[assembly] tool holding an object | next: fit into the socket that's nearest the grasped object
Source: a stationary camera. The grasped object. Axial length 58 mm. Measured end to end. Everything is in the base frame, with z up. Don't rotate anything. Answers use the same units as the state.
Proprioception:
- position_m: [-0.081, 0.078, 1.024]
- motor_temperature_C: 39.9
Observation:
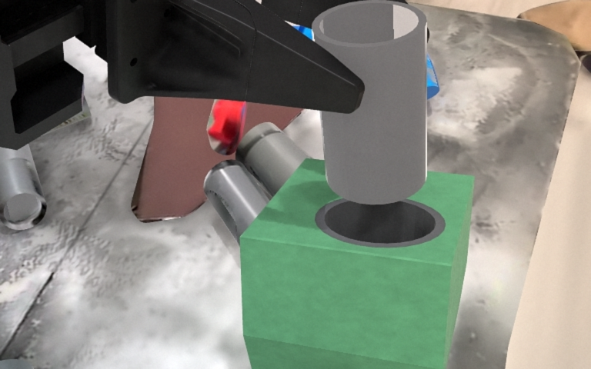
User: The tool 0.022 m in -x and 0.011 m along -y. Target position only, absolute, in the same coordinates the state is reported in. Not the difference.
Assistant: [-0.103, 0.067, 1.024]
